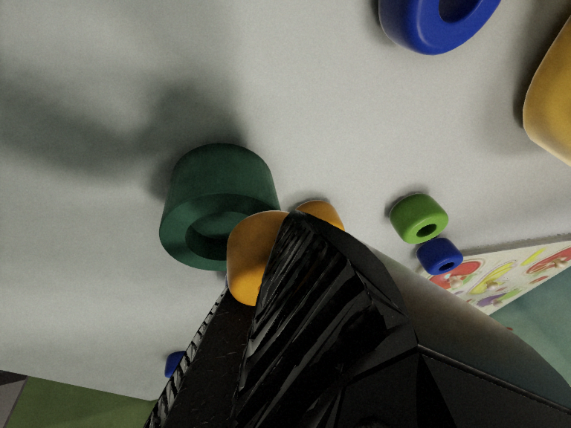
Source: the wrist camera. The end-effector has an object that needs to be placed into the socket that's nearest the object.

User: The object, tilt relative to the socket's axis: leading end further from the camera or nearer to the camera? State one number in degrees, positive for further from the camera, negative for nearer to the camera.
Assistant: -1

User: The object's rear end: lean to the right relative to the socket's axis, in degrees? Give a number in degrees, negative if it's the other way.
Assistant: -1

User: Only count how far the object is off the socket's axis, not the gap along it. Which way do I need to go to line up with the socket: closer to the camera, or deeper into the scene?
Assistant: Deeper into the scene.

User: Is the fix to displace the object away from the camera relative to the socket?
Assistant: Yes
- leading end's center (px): (269, 235)
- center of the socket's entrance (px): (226, 238)
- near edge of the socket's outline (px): (220, 211)
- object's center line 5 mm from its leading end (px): (271, 248)
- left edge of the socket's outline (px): (185, 243)
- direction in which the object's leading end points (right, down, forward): [-0.18, -0.72, 0.67]
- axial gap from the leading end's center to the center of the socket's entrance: 8.8 mm
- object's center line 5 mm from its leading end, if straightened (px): (271, 247)
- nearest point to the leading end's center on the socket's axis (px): (226, 257)
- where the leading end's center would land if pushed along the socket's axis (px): (265, 217)
